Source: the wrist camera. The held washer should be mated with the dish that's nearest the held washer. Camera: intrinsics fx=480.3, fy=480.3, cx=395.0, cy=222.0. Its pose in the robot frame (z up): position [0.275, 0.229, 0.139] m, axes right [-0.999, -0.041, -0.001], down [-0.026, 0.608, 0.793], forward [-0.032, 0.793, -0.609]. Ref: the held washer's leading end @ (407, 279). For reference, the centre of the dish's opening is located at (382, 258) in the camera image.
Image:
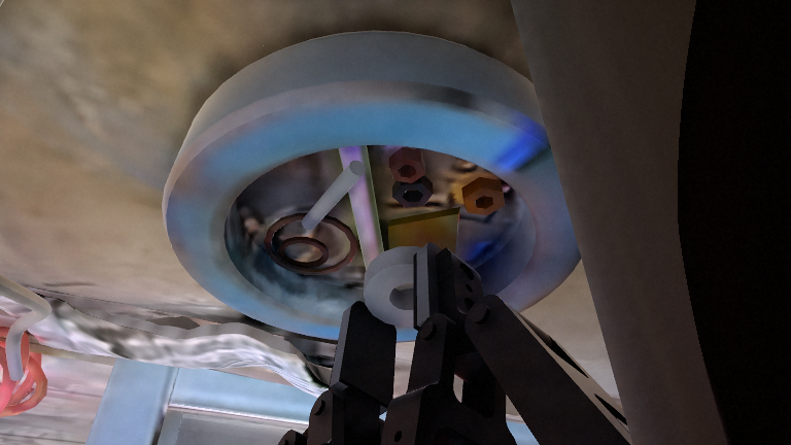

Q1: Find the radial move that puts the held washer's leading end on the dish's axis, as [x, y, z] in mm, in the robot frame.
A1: [9.9, 0.6, 0.0]
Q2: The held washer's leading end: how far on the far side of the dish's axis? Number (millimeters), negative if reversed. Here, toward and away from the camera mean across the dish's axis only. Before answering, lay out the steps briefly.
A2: Leading end at (407, 279), dish at (382, 258)
Gap along the axis ≈ 9.6 mm
Pushed straight in, it lands at (407, 258)
Its miss has a component of 0.3 px towards the camera
Scale that way ≈ 1.36 px/mm
Offset = 0.3 / 1.36 = 0.2 mm
Final answer: -0.2
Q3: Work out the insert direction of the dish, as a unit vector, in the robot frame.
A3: [0.00, 0.00, -1.00]
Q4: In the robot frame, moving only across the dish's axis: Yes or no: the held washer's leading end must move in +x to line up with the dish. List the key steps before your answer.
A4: Move right ≈ -10.0 mm, along [-1.00, -0.04, 0.00]
Move away from the camera ≈ 0.2 mm, along [-0.04, 1.00, 0.00]
x: -10.0 × -1.0 + 0.2 × -0.04 = 10.0 mm
Final answer: yes
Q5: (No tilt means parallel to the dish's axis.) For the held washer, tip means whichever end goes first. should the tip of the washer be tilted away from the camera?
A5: no
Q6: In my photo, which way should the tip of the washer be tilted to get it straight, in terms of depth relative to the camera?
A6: Toward the camera
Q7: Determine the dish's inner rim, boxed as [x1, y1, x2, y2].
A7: [223, 146, 540, 325]
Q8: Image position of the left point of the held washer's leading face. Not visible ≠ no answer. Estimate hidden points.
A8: (364, 279)
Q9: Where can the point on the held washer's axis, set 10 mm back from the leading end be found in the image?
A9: (408, 297)
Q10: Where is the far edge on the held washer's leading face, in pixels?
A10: (407, 309)
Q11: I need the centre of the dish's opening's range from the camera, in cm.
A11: 19.4 cm
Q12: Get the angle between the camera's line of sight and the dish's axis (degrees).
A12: 57°
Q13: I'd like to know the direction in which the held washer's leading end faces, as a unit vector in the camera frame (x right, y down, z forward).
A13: [-0.01, -0.60, 0.80]
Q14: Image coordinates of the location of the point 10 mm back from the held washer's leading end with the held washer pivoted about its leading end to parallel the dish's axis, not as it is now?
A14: (408, 302)
